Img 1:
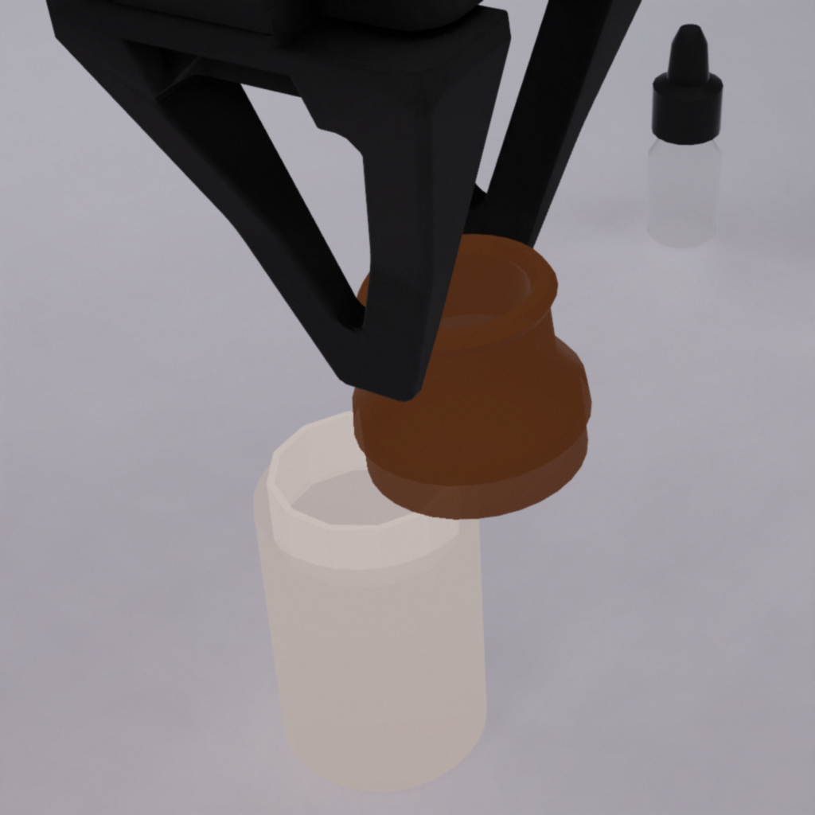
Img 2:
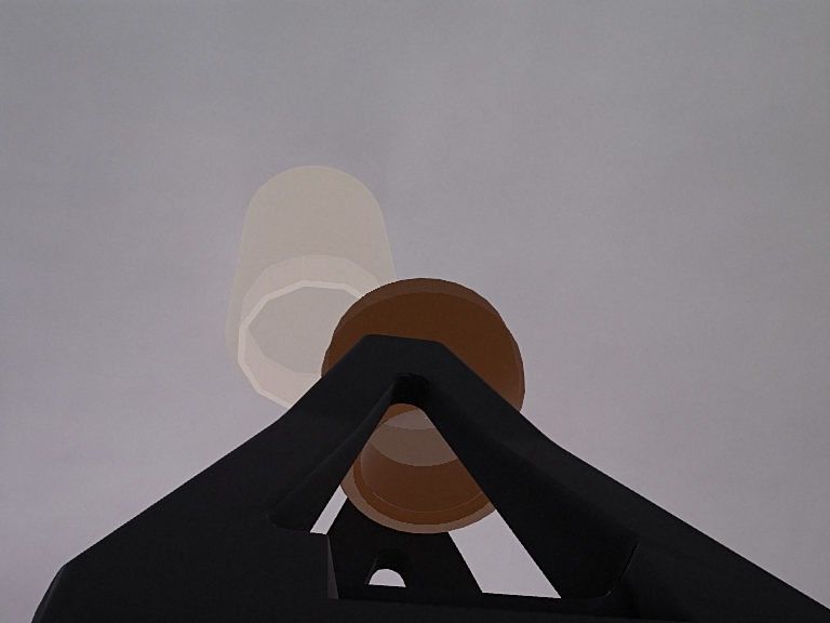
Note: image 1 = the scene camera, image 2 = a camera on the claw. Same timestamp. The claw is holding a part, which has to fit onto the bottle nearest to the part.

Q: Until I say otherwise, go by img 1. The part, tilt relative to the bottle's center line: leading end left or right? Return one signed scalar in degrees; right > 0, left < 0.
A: +4.2

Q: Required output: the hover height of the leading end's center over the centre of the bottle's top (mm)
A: 9.3

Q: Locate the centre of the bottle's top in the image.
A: [362, 468]

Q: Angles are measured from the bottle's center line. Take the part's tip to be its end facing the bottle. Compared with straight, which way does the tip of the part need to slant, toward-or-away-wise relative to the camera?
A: Away from the camera

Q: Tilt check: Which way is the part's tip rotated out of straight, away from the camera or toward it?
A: The tip is rotated 1.9° toward the camera.

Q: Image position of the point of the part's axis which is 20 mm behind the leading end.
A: [464, 353]

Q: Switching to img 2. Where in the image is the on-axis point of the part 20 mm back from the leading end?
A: [426, 418]

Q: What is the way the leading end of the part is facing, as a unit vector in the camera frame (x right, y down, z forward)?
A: [-0.05, -0.51, 0.86]

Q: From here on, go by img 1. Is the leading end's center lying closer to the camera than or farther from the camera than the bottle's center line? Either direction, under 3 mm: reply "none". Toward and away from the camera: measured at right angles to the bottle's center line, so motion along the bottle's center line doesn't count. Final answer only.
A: Closer

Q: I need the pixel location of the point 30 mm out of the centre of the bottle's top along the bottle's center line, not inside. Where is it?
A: [350, 332]

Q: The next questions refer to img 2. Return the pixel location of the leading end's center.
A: [420, 358]

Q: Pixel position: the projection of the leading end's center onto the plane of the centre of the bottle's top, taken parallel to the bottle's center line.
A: [415, 335]

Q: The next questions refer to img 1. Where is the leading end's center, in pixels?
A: [476, 448]

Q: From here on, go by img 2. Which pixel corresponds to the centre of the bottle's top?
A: [317, 350]

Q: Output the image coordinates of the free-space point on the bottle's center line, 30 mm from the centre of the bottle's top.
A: [319, 438]

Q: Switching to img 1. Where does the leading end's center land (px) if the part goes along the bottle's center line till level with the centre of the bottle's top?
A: [478, 489]

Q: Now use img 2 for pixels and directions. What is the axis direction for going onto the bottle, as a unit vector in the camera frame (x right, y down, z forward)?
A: [-0.13, -0.50, 0.85]
